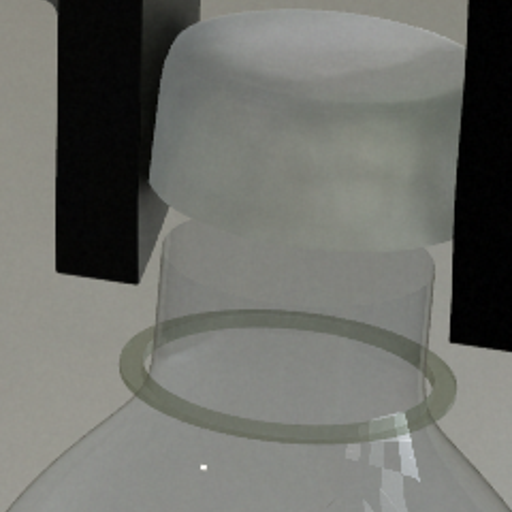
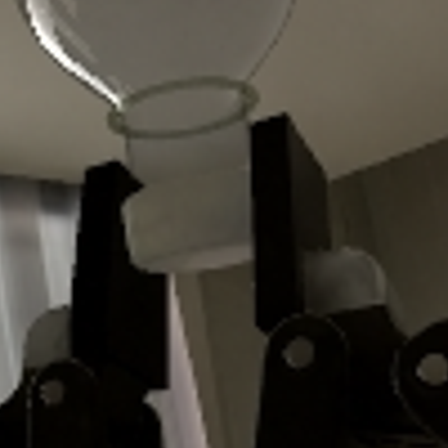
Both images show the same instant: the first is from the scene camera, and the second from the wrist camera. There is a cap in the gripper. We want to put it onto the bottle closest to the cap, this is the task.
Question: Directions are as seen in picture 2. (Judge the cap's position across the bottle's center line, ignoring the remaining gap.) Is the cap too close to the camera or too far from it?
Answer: Too far
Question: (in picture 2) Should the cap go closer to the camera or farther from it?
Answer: Closer
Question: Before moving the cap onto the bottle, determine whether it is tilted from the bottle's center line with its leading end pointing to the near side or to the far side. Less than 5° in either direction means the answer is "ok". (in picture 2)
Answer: ok
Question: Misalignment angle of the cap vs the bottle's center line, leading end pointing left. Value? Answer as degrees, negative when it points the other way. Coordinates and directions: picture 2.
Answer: 0
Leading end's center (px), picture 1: [318, 192]
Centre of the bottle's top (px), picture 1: [298, 256]
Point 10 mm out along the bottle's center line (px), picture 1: [308, 140]
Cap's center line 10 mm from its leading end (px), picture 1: [330, 76]
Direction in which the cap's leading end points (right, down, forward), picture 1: [-0.09, 0.93, 0.35]
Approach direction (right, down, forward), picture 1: [-0.07, 0.93, 0.36]
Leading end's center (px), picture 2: [200, 194]
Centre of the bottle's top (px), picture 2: [192, 165]
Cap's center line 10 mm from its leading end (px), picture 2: [209, 248]
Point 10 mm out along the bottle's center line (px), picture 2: [201, 220]
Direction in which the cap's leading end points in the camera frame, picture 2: [-0.15, -0.96, 0.25]
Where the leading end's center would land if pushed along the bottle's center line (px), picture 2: [196, 170]
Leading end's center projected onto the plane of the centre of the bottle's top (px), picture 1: [313, 245]
